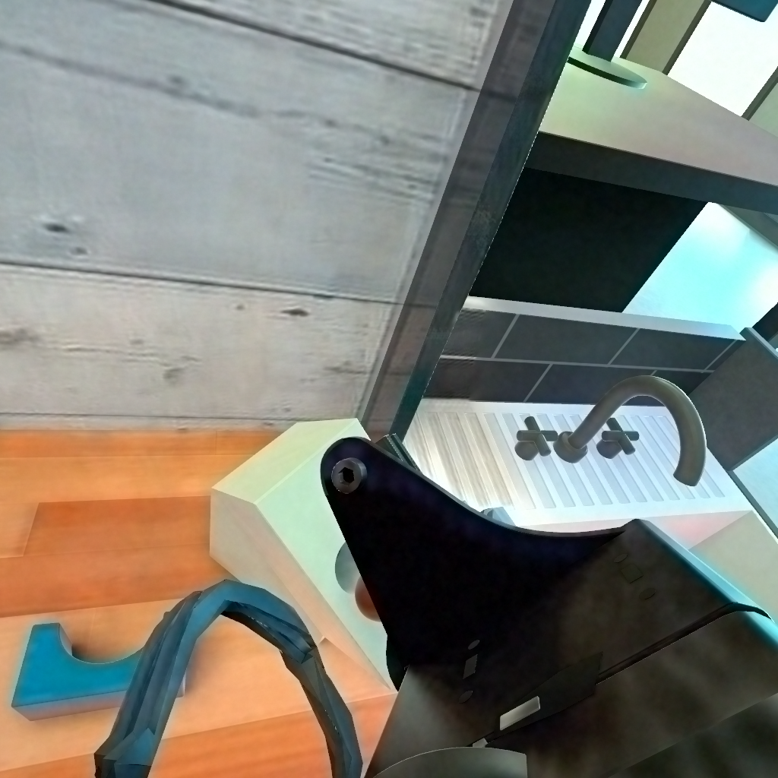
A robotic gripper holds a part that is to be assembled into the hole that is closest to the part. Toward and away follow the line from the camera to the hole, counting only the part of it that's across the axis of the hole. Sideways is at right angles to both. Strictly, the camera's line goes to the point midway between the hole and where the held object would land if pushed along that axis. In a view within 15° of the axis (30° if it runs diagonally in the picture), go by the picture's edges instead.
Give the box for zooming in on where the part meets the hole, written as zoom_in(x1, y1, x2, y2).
zoom_in(260, 490, 430, 660)
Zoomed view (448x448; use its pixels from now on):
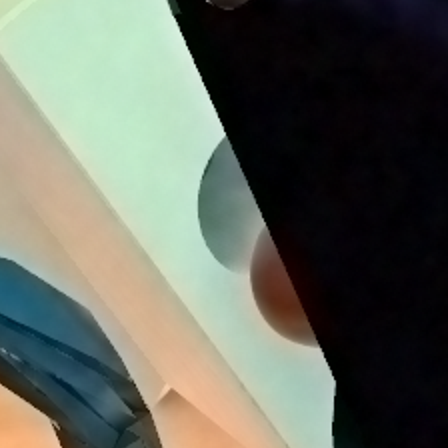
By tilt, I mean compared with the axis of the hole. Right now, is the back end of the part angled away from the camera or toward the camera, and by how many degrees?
Away from the camera, 6 degrees
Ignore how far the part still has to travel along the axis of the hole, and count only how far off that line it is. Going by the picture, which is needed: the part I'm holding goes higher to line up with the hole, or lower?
higher
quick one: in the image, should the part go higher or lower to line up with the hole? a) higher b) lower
a
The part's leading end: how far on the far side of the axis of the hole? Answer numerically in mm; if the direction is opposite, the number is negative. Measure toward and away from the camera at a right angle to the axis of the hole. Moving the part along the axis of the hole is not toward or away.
0
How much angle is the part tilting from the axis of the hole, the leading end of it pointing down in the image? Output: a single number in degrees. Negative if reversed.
23
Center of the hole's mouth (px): (269, 193)
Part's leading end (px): (288, 274)
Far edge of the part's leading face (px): (328, 296)
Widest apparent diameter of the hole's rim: 170 px
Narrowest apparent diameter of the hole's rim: 134 px
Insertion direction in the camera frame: [-0.54, 0.09, 0.83]
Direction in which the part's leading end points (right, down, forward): [-0.73, 0.36, 0.59]
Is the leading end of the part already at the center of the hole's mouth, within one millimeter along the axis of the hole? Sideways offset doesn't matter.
No
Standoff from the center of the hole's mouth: 13 mm
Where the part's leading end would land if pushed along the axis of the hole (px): (241, 249)
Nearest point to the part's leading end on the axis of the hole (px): (316, 214)
